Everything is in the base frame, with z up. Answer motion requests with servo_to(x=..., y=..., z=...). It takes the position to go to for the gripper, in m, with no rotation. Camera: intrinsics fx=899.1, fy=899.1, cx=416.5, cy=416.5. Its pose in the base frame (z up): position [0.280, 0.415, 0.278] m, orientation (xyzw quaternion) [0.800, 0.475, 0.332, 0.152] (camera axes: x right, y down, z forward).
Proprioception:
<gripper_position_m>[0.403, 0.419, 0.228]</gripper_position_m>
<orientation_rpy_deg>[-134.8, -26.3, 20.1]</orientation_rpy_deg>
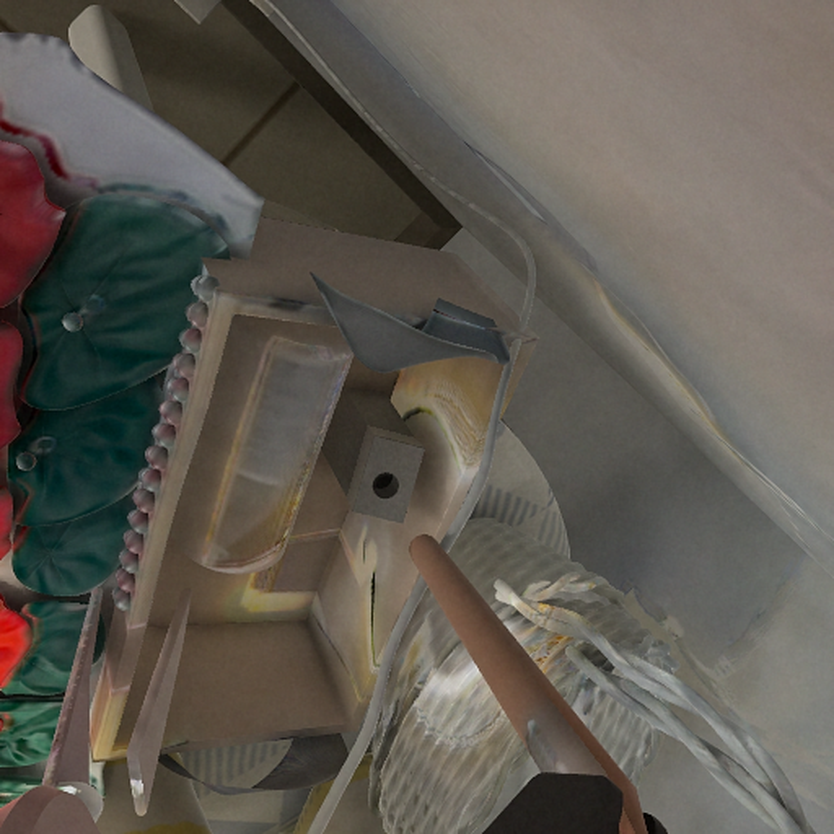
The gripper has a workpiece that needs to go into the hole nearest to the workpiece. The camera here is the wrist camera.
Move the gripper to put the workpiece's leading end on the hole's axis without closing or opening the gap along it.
servo_to(x=0.402, y=0.419, z=0.227)

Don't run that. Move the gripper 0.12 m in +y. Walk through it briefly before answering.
Now at [0.403, 0.419, 0.228]
Move by [0.000, 0.120, 0.000]
x: 0.403 + 0.000 = 0.403
y: 0.419 + 0.120 = 0.539
z: 0.228 + 0.000 = 0.228
Answer: servo_to(x=0.403, y=0.539, z=0.228)
